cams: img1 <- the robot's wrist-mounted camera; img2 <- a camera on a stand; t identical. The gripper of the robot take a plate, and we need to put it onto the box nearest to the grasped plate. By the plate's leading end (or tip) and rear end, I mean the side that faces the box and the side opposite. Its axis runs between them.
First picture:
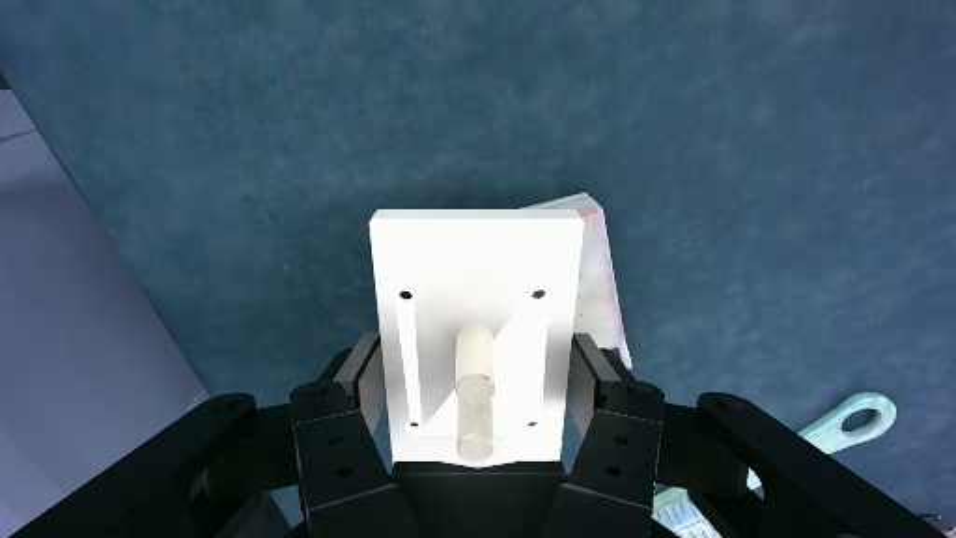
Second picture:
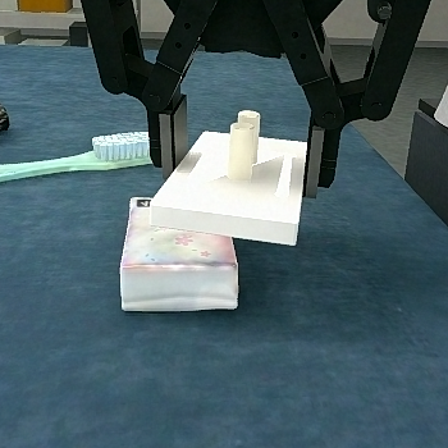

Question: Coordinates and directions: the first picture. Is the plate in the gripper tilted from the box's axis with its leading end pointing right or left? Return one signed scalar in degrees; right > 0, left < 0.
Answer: 1

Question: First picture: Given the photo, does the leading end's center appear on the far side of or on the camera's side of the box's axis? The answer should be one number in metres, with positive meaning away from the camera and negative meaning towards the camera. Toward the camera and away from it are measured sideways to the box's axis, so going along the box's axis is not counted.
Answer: -0.0062

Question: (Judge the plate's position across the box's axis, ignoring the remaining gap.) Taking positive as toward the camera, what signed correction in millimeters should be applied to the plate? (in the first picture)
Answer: -6.2 mm

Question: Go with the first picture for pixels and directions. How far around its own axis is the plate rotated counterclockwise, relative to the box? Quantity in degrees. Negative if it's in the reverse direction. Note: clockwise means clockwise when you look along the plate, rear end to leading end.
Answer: -16

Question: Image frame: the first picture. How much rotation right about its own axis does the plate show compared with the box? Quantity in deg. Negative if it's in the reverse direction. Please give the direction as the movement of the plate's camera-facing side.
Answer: 16

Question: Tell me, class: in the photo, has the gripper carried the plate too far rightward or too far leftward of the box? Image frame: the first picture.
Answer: It has carried it too far leftward.

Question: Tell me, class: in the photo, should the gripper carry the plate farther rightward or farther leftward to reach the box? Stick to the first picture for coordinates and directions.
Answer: It should carry it farther rightward.
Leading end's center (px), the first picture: (476, 349)
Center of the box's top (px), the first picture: (553, 312)
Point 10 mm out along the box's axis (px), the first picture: (558, 326)
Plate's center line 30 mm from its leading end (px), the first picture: (476, 411)
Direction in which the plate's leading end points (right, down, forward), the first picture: [-0.01, -0.41, 0.91]
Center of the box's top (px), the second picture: (178, 226)
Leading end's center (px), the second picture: (240, 187)
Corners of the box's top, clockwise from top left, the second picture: (131, 196), (224, 196), (238, 264), (117, 266)
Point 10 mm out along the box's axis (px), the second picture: (178, 208)
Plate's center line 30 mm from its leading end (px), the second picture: (244, 127)
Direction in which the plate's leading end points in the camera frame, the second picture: [-0.06, 0.95, 0.32]
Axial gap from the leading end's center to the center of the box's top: 0.0248 m
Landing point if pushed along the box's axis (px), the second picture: (238, 233)
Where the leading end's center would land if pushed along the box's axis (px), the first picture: (475, 312)
